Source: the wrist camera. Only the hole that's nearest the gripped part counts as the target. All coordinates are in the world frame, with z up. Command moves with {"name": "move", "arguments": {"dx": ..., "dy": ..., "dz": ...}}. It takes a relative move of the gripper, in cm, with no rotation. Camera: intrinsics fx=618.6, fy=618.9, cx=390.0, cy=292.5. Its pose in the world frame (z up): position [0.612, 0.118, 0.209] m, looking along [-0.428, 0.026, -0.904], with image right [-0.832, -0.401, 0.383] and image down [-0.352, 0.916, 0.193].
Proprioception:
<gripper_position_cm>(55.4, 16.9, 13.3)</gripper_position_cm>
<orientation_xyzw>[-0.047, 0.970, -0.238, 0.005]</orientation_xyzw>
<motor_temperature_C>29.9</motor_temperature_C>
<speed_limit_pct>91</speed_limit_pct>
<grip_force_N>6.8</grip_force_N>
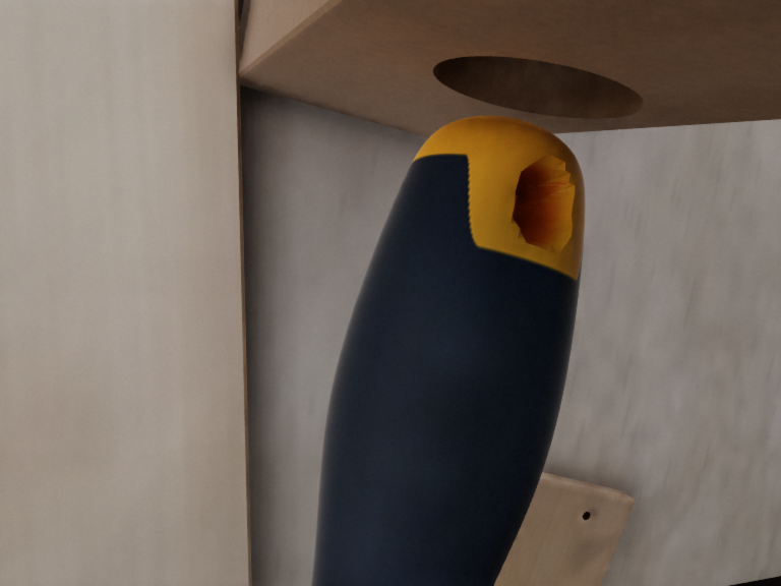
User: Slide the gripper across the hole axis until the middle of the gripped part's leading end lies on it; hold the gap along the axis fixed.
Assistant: {"name": "move", "arguments": {"dx": -0.2, "dy": -0.1, "dz": 0.1}}

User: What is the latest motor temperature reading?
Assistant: 29.9 C
